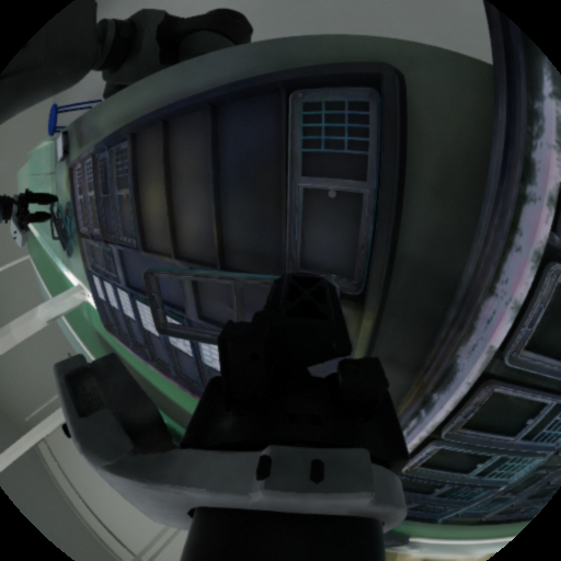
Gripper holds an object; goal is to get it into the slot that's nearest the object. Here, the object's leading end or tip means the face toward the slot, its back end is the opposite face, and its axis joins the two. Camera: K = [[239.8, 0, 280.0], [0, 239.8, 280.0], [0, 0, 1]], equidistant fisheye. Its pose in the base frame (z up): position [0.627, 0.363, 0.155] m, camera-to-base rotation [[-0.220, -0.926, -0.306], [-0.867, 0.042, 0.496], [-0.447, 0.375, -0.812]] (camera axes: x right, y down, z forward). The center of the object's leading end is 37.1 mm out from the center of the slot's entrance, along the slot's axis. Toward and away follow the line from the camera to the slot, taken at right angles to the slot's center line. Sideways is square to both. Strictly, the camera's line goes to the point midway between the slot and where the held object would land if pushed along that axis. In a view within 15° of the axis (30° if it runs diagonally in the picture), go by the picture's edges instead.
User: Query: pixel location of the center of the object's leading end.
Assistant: [234, 309]
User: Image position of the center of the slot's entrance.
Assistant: [249, 313]
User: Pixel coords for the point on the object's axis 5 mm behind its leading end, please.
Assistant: [231, 313]
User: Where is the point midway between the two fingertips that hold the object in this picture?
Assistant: [301, 319]
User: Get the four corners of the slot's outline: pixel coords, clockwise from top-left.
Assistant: [188, 266], [333, 302], [323, 364], [197, 319]
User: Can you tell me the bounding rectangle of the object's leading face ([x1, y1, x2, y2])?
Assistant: [147, 264, 339, 351]
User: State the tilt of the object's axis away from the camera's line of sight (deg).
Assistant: 37°
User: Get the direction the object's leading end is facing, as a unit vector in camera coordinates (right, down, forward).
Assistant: [0.14, -0.42, 0.90]
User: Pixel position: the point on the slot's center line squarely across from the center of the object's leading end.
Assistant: [223, 336]
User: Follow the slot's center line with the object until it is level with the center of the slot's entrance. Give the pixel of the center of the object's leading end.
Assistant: [262, 287]
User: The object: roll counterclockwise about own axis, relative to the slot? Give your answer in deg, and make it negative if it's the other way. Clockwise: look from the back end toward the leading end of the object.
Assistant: -1
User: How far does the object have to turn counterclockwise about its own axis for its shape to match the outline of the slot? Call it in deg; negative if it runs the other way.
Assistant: 1
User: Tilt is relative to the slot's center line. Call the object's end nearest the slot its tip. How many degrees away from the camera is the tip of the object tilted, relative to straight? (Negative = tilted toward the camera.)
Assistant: 13°
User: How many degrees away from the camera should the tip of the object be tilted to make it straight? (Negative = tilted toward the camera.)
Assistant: -13°
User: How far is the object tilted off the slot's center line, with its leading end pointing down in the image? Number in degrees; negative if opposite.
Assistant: -13
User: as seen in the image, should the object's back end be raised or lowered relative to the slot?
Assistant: it should be raised.
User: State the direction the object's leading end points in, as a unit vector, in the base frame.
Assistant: [0.08, 0.31, -0.95]
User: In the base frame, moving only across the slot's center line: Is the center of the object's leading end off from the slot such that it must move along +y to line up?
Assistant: Yes
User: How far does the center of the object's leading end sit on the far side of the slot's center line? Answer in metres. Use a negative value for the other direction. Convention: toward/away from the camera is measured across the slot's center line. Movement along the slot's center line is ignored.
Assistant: -0.030
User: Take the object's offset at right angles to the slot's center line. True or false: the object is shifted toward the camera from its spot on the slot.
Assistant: True
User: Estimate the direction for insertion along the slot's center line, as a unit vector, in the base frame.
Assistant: [0.00, 0.00, -1.00]
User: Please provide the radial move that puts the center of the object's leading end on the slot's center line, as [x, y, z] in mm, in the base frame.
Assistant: [-23.9, 20.2, 0.0]
